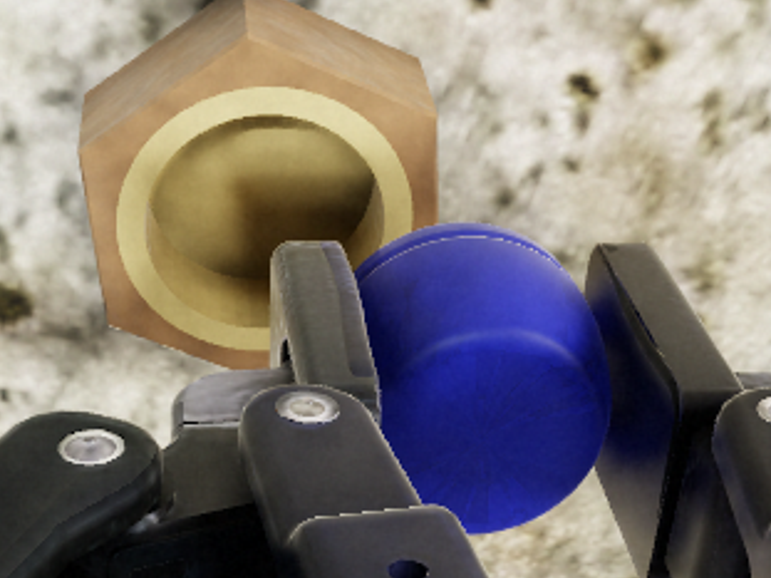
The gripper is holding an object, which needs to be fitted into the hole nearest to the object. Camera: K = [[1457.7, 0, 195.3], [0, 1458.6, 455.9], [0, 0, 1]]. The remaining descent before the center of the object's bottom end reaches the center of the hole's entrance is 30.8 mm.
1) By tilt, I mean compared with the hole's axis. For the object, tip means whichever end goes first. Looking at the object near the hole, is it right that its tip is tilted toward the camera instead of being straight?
No
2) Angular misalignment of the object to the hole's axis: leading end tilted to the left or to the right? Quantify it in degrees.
Left, 0.9 degrees
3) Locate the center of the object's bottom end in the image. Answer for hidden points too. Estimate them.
(449, 333)
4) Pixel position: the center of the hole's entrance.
(264, 226)
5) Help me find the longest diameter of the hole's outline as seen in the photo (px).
241 px
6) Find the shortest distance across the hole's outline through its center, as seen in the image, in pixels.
212 px
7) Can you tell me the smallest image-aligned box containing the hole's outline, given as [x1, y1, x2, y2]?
[144, 114, 384, 328]
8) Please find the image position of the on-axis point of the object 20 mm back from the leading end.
(478, 423)
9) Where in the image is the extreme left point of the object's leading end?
(325, 358)
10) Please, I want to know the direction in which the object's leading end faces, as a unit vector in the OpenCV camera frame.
[-0.01, -0.55, 0.84]
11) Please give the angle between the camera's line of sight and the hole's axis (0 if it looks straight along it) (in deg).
29.1 degrees
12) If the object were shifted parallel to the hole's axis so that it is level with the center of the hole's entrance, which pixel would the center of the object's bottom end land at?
(416, 209)
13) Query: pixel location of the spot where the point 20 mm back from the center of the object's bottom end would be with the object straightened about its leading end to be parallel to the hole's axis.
(477, 435)
